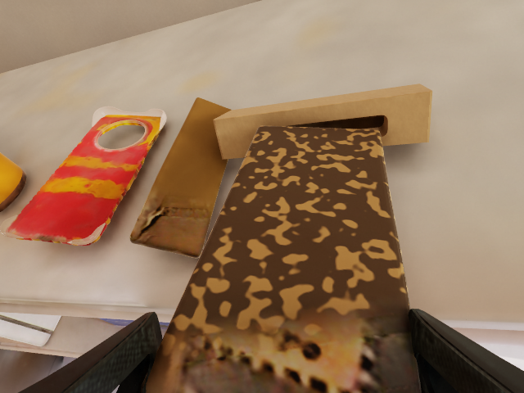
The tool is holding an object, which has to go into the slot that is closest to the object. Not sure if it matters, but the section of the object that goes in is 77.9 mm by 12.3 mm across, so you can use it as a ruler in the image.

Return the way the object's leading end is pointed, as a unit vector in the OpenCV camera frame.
[0.22, -0.66, 0.72]
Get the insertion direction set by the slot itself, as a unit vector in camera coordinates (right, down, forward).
[0.27, -0.44, 0.86]
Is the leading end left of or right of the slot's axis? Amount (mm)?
4 mm left
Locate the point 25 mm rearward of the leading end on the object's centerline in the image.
(313, 155)
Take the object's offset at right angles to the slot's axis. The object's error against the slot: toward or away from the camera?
Away
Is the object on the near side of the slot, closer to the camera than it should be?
No
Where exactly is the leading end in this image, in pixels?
(316, 133)
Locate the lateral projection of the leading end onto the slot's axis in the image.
(322, 134)
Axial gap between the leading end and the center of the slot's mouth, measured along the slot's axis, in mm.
Hard to tell when looking along the axis: about 0 to 14 mm. A look from the side would settle it.
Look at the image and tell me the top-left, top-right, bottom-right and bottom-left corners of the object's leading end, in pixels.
(259, 124), (379, 128), (376, 143), (260, 138)
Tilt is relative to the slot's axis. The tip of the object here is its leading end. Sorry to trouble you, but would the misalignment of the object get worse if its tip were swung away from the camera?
No
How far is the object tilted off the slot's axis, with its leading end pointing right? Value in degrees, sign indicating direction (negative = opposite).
-6
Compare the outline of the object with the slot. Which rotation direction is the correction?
Counterclockwise
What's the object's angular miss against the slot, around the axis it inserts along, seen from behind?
9 degrees clockwise
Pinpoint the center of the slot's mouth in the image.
(323, 132)
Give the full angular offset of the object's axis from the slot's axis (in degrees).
15
